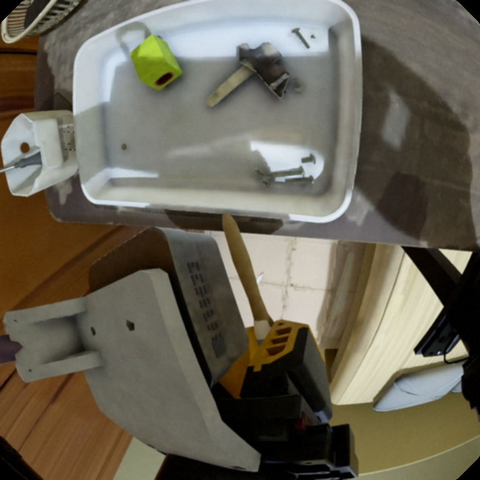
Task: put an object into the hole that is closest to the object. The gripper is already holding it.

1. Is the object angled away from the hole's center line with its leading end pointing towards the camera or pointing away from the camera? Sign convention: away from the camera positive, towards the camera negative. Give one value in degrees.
15
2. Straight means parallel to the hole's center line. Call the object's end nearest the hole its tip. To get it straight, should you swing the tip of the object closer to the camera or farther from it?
closer
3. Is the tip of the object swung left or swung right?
It's swung right.
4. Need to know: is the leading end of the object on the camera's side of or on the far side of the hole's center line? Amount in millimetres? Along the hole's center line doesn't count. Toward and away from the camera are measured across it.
Far side, 4 mm
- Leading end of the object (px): (225, 214)
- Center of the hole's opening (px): (164, 79)
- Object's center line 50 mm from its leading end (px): (248, 281)
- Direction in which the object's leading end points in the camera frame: [-0.32, -0.93, 0.15]
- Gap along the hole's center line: 125 mm
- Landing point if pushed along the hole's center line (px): (164, 81)
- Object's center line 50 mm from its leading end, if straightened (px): (254, 275)
